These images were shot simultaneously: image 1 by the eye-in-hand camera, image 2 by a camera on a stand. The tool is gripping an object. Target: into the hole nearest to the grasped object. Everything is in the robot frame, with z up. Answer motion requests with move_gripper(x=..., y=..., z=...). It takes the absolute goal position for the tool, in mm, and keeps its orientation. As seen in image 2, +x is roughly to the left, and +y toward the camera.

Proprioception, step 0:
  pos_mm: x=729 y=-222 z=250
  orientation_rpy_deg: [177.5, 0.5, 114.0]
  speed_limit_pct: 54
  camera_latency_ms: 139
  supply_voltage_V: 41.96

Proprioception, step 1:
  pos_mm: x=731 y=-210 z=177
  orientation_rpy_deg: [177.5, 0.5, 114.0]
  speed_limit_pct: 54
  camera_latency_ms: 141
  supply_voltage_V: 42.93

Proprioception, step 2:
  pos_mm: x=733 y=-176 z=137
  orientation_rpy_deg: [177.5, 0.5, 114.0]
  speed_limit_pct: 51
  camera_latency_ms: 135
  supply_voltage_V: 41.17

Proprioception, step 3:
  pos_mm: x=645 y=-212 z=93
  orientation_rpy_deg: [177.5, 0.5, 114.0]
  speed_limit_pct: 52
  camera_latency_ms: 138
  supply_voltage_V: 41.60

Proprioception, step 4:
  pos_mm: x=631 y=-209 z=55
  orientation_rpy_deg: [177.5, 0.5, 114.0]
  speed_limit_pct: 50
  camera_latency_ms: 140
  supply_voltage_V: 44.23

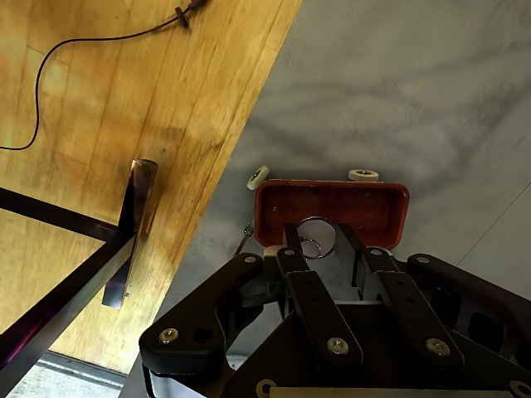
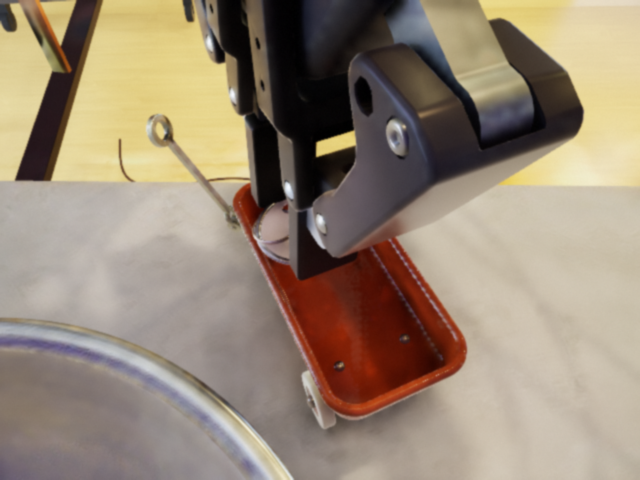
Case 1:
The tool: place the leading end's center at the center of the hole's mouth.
move_gripper(x=618, y=-201, z=44)
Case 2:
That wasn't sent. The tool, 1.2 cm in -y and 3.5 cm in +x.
move_gripper(x=666, y=-221, z=55)
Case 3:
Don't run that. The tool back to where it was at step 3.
move_gripper(x=645, y=-212, z=93)
